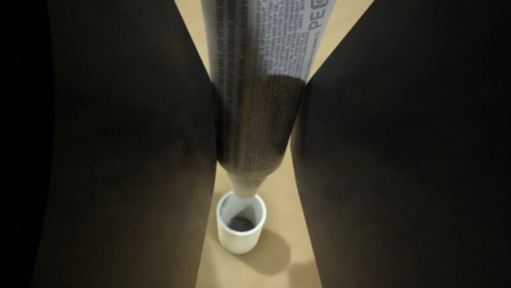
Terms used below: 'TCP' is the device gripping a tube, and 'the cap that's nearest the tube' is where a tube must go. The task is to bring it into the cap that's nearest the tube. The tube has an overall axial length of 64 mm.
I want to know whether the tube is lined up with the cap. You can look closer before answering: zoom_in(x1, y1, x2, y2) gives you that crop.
zoom_in(100, 88, 300, 288)
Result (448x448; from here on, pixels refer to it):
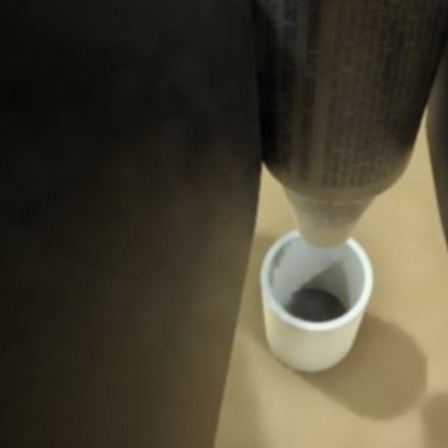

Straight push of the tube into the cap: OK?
Not yet. Tilt the tube's top 4.9° closer to the camera, pivoting on its bottom. Shift the tube 1.6 mm farther from the camera. Then slide it straight in.

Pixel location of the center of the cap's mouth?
(317, 276)

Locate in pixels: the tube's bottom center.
(324, 225)

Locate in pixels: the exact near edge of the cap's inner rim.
(310, 321)

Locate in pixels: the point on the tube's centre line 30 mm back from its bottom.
(349, 39)

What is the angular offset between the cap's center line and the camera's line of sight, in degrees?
24.7°

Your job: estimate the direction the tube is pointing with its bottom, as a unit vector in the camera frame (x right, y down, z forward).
[-0.09, 0.64, 0.77]

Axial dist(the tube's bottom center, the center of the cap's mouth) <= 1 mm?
No

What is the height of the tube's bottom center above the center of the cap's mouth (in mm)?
17.2 mm

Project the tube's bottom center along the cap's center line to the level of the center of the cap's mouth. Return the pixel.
(315, 286)

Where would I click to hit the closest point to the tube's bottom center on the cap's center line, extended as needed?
(326, 213)

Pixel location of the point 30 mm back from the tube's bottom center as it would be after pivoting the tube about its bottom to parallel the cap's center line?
(348, 61)
